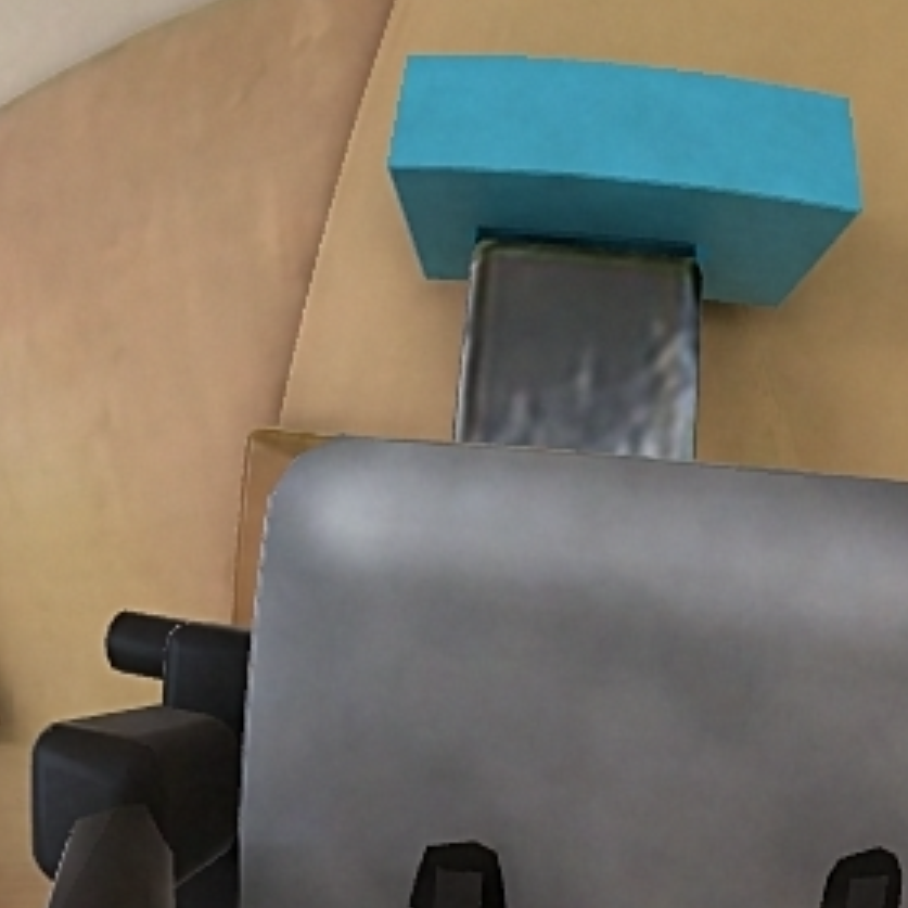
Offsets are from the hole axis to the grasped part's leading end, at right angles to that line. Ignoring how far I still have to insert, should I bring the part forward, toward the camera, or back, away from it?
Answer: I should bring it back.
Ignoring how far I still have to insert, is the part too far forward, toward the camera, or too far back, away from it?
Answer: It's too far forward.
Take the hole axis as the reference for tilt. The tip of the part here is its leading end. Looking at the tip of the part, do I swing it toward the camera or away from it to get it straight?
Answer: Away
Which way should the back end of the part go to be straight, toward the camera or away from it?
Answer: Toward the camera, by 3.1°.
